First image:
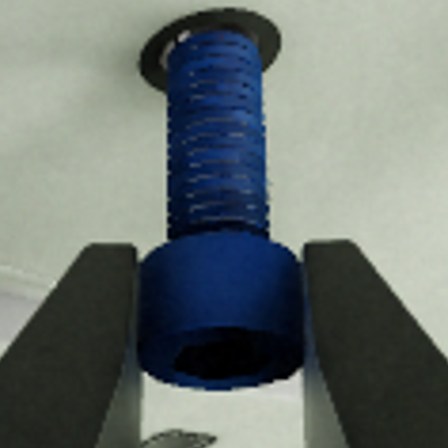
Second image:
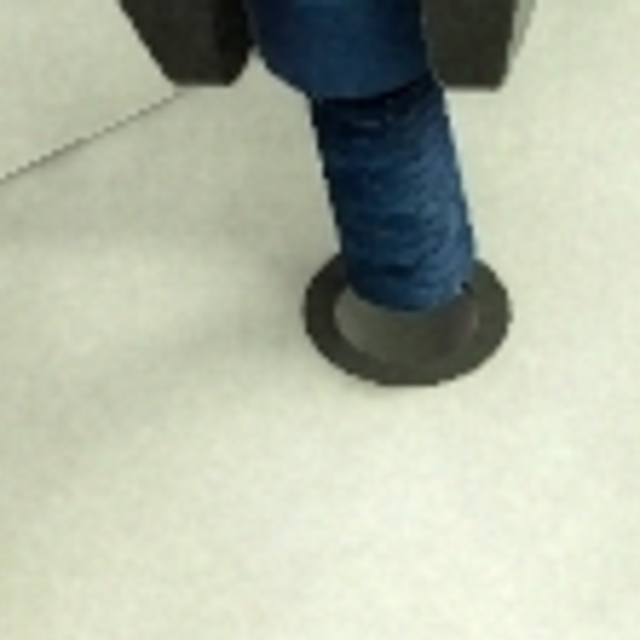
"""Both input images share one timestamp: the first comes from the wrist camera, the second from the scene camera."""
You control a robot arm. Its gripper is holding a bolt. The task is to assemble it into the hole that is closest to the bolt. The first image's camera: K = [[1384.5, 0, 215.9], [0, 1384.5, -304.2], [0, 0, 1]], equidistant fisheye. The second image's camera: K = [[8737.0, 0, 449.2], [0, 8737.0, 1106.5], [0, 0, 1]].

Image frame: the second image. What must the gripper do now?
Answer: Tilt the bolt's rear end 10 degrees right, pivoting on its leading end. Shift the bolt 0.0018 m toward the camera. Then push it straight in.
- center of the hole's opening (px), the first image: (210, 54)
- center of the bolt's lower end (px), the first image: (214, 59)
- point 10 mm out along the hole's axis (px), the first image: (234, 147)
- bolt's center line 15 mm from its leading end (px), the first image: (218, 209)
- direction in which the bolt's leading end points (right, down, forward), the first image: [-0.02, -0.63, 0.78]
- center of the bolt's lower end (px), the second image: (413, 269)
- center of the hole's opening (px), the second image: (406, 311)
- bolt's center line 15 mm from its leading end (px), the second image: (374, 91)
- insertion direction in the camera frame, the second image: [-0.03, 0.62, 0.78]
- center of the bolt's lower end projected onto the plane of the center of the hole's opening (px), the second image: (412, 290)
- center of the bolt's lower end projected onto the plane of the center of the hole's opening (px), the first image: (210, 42)
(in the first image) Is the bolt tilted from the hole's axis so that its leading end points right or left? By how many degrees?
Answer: 10 degrees right
